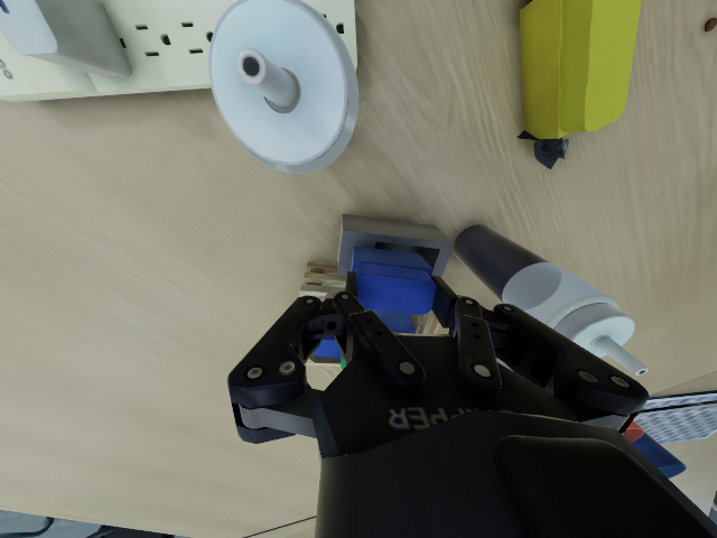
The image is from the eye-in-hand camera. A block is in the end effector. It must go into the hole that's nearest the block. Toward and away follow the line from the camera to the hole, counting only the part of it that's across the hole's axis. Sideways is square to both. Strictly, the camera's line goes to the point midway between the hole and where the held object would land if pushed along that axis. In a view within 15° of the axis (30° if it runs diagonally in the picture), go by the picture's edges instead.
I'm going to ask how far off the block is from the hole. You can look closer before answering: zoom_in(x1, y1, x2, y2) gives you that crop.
zoom_in(290, 190, 490, 390)
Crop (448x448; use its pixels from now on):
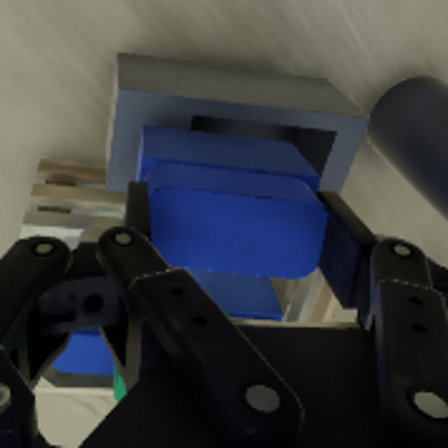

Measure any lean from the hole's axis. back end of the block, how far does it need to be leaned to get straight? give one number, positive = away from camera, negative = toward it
+9°

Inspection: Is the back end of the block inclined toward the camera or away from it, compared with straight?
The back end is inclined 9° toward the camera.
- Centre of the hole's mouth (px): (257, 156)
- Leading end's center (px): (211, 168)
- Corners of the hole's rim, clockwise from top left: (192, 114), (337, 131), (314, 194), (179, 181)
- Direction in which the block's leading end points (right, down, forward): [-0.01, -0.38, 0.93]
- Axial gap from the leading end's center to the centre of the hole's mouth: 6.1 mm
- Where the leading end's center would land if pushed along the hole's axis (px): (209, 161)
